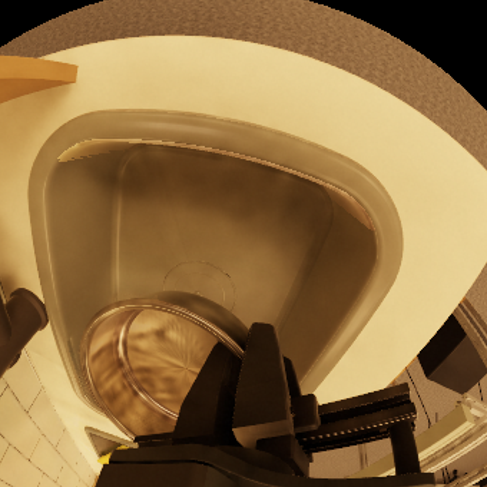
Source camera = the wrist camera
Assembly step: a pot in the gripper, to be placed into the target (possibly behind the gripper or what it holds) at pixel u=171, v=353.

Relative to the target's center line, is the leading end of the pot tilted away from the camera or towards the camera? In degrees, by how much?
Away, 8 degrees
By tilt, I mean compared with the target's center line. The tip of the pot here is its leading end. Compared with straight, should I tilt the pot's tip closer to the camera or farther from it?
Closer to the camera.
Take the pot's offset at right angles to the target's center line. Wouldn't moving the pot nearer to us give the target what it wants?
No
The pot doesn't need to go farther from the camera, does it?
Yes, it does.
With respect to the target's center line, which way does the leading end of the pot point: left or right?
Right
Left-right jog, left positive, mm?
10.7 mm
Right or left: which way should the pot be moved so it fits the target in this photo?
left
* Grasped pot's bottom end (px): (186, 367)
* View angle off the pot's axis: 43 degrees
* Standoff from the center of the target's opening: 11.2 mm
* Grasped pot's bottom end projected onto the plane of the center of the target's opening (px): (191, 352)
